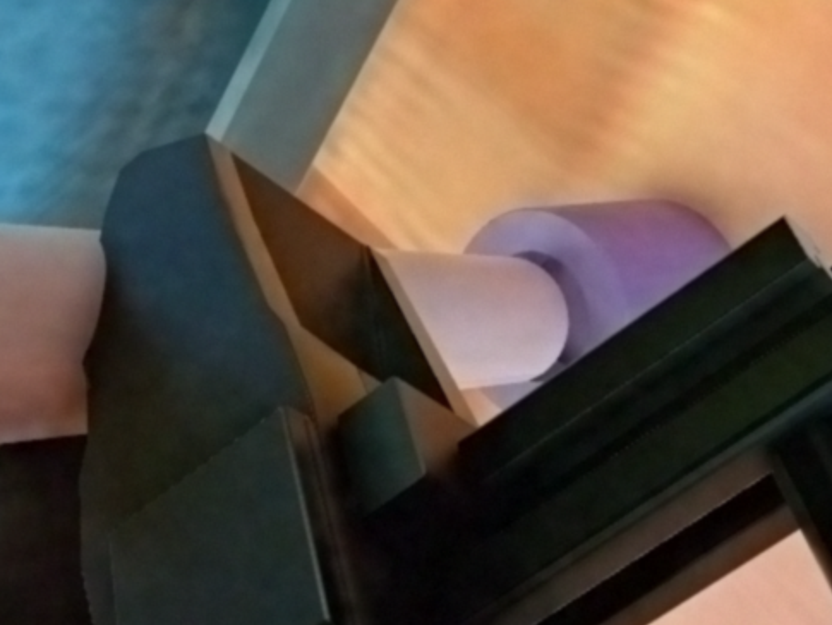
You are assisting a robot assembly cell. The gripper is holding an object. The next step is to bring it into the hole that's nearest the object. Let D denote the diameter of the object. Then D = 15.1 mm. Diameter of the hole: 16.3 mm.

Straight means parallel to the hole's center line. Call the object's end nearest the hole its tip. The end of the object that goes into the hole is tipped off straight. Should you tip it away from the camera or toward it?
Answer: toward
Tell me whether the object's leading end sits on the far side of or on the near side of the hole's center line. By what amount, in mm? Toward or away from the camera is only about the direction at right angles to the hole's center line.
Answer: 0.3 mm to the near side
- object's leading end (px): (511, 319)
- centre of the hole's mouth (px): (533, 316)
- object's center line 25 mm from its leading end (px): (427, 321)
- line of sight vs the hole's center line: 35 degrees
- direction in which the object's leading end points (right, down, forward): [0.48, 0.19, 0.86]
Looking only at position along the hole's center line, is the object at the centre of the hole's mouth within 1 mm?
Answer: no
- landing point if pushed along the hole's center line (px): (535, 315)
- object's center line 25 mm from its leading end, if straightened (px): (383, 340)
